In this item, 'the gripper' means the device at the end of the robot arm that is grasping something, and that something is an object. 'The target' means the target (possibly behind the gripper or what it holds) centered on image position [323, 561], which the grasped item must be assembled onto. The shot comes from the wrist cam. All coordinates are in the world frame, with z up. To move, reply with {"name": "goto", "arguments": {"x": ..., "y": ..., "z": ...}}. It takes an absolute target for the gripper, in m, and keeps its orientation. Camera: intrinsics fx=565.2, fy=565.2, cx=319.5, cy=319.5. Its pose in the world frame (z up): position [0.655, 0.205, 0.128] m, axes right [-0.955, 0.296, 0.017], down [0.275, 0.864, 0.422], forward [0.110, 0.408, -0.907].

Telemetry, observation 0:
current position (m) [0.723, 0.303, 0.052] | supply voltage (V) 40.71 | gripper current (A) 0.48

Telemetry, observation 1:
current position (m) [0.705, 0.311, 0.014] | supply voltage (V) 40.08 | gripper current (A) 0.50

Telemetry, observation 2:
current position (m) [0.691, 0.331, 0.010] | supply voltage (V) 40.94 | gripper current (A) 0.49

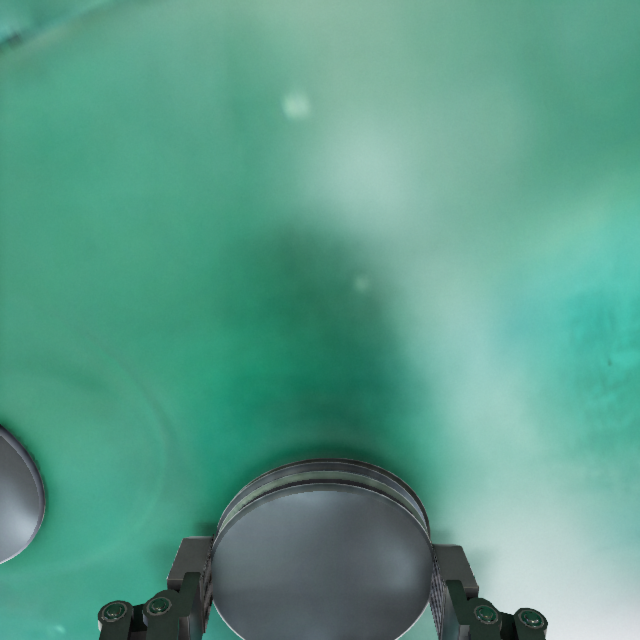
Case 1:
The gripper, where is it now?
[0.691, 0.331, 0.010]
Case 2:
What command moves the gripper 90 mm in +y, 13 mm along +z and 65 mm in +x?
{"name": "goto", "arguments": {"x": 0.756, "y": 0.421, "z": 0.023}}
